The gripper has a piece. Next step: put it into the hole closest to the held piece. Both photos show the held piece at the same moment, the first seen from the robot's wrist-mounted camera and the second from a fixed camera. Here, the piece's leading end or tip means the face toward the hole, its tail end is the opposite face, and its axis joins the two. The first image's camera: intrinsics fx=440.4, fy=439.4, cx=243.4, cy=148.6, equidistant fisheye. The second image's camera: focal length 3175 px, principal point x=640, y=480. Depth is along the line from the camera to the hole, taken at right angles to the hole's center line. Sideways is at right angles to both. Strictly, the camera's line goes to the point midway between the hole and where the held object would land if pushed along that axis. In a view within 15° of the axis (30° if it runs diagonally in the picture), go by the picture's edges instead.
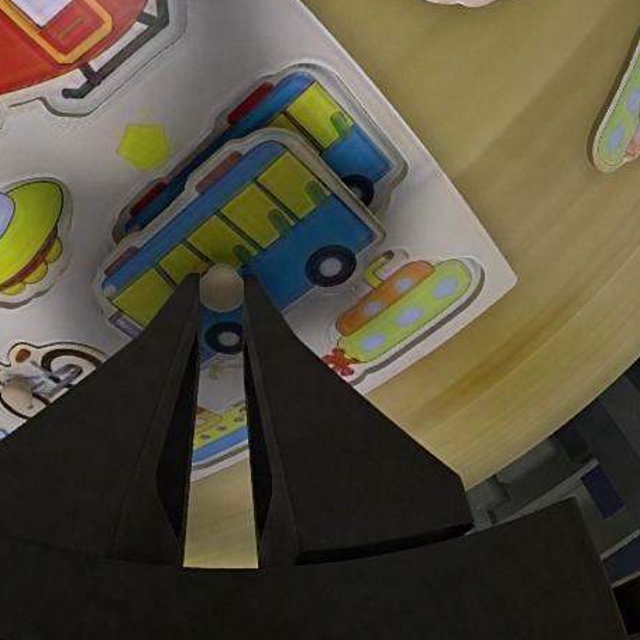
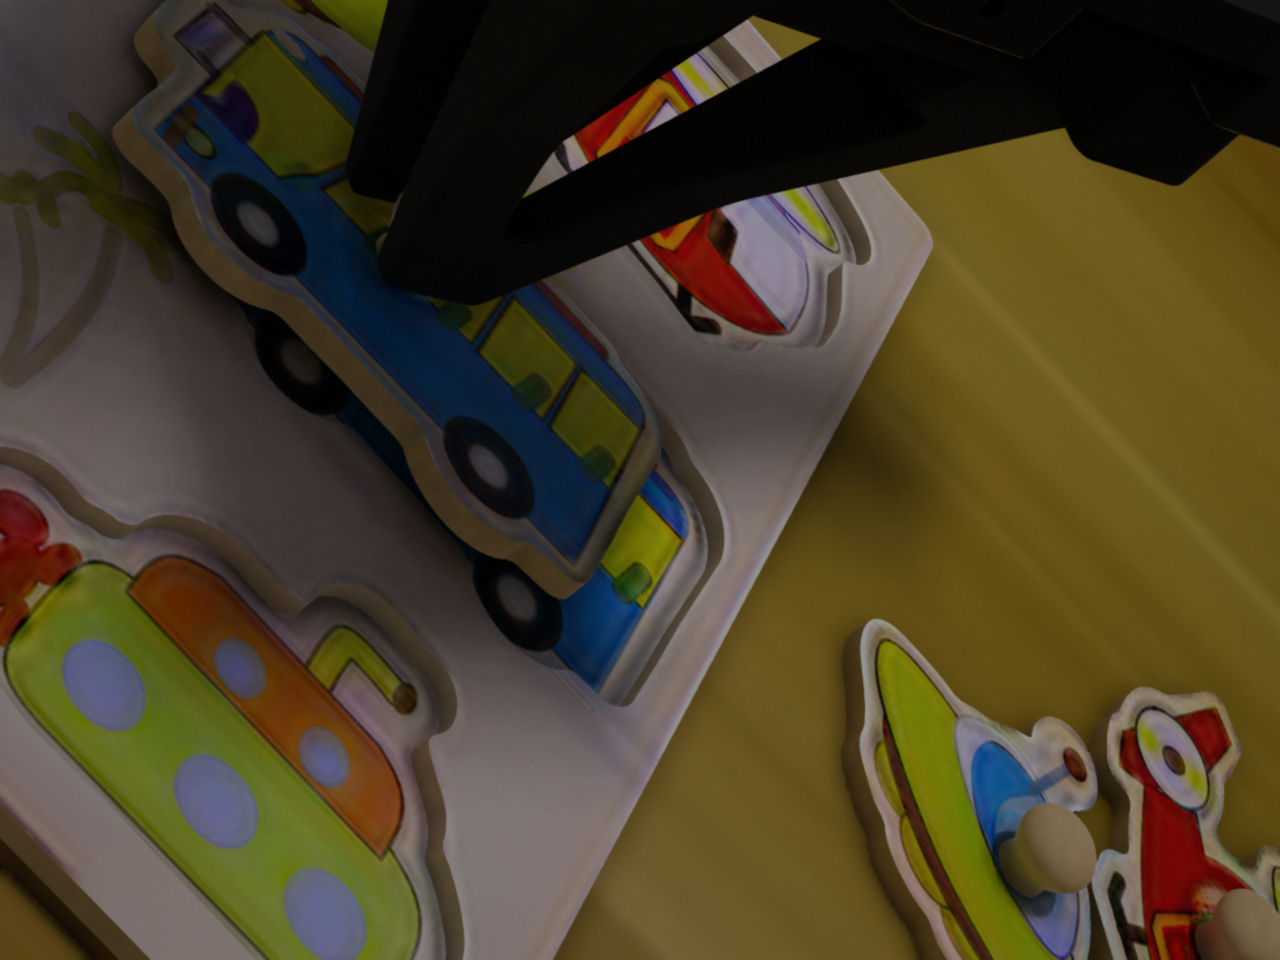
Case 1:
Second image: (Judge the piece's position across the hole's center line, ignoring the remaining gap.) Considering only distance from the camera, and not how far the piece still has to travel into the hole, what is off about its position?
It is too close to the camera

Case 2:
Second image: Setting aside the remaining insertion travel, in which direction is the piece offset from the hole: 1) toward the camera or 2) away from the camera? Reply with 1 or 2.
1

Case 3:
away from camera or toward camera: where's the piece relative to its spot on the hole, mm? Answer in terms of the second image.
toward camera, 7 mm

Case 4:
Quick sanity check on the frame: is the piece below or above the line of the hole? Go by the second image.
Above

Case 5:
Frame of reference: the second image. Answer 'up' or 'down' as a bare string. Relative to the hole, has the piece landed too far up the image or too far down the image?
up

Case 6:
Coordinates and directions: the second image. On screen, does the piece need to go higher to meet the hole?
No

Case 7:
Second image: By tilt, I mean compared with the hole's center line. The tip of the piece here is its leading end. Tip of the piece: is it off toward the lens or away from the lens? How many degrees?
Toward the lens, 7°

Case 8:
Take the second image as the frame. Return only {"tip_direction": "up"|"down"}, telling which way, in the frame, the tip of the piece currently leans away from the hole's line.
{"tip_direction": "down"}

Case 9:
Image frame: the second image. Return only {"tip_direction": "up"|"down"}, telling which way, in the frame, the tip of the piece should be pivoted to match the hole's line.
{"tip_direction": "up"}

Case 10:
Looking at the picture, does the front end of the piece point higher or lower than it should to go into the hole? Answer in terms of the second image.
lower
